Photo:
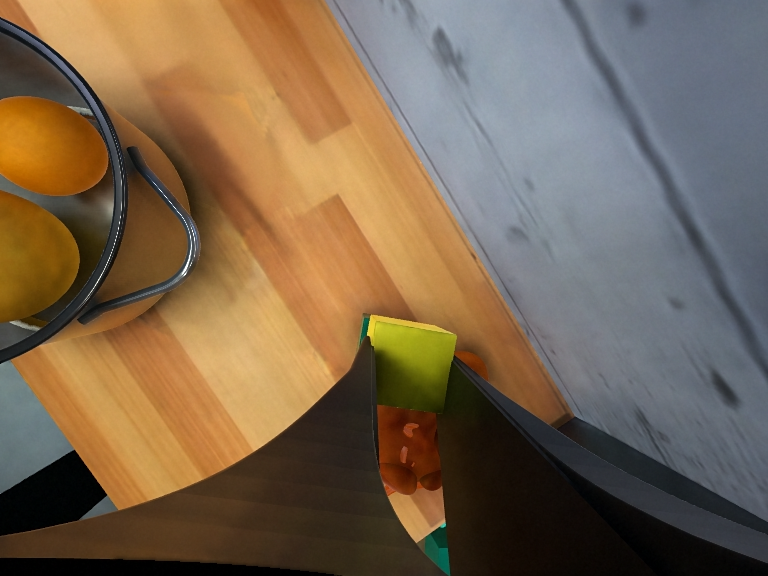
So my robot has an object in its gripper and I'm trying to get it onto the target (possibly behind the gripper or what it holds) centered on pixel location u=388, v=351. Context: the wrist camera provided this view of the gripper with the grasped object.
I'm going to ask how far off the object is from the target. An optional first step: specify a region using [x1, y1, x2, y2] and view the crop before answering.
[310, 260, 470, 420]
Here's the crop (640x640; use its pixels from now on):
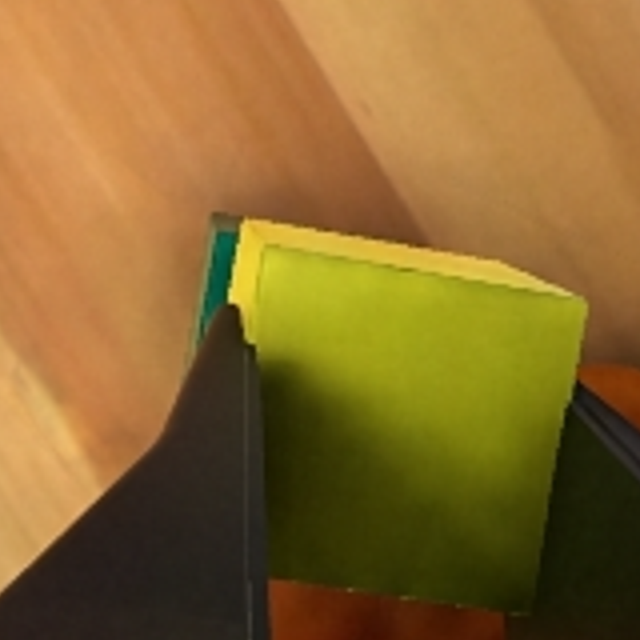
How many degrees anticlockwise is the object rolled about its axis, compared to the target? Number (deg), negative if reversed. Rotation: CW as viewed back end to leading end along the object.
-1
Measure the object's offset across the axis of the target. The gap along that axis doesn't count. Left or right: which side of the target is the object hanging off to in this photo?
right
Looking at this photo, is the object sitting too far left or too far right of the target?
It's sitting too far right.
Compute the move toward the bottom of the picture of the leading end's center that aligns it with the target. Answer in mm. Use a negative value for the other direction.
3.8
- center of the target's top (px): (312, 365)
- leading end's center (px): (351, 367)
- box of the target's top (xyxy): [175, 229, 447, 499]
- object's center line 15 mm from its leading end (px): (373, 397)
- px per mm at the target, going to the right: 8.0
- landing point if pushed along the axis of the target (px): (329, 334)
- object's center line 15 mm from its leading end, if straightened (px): (372, 399)
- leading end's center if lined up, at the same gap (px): (332, 402)
